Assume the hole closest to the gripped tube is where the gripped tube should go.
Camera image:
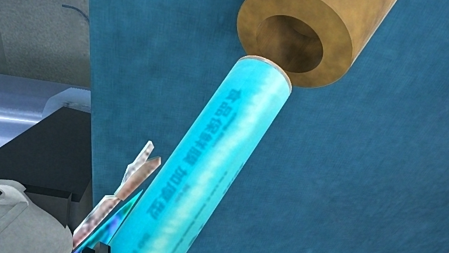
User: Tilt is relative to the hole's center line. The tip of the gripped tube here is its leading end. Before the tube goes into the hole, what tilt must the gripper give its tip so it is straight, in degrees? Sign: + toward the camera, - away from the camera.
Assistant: +4°
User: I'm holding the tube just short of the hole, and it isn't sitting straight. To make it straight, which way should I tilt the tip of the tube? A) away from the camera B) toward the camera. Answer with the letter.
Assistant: B
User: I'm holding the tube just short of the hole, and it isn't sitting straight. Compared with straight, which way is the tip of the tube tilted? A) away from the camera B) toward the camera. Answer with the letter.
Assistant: A
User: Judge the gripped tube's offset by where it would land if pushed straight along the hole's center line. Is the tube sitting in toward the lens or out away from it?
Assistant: out
